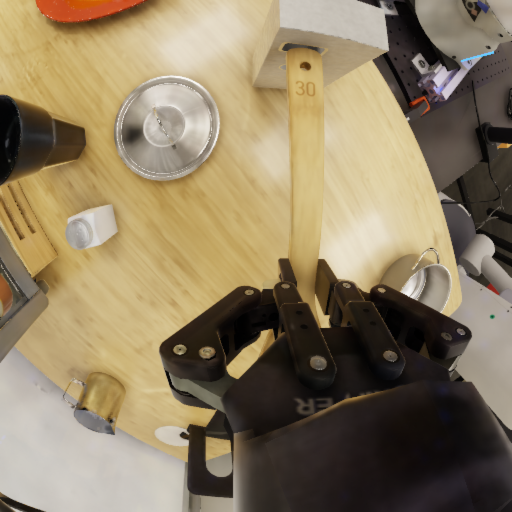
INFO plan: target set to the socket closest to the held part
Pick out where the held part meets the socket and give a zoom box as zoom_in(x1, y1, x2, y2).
zoom_in(220, 0, 380, 160)
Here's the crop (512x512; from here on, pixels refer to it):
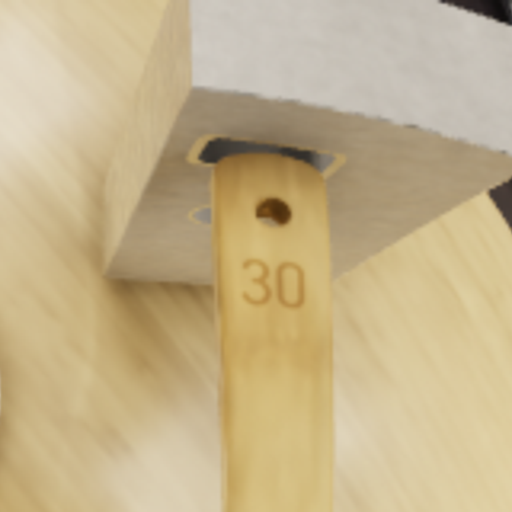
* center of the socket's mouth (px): (266, 157)
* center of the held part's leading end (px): (265, 160)
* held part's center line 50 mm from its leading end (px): (273, 356)
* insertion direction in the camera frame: [0.00, -0.93, -0.36]
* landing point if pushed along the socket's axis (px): (265, 150)
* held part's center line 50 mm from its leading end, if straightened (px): (268, 365)

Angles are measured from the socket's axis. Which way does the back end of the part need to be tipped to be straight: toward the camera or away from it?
The back end needs to be tipped away from the camera.

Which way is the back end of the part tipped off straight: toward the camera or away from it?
The back end is tipped toward the camera.

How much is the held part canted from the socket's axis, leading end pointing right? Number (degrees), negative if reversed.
-1

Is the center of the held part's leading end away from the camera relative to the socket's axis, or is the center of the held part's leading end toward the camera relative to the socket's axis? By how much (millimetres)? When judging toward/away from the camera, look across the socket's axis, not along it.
toward, 4 mm

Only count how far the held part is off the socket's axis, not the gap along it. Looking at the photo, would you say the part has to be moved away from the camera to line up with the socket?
Yes

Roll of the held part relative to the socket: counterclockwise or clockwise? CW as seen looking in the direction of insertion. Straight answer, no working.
counterclockwise

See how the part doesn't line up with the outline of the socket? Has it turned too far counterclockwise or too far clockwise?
counterclockwise
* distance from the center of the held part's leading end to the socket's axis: 4 mm
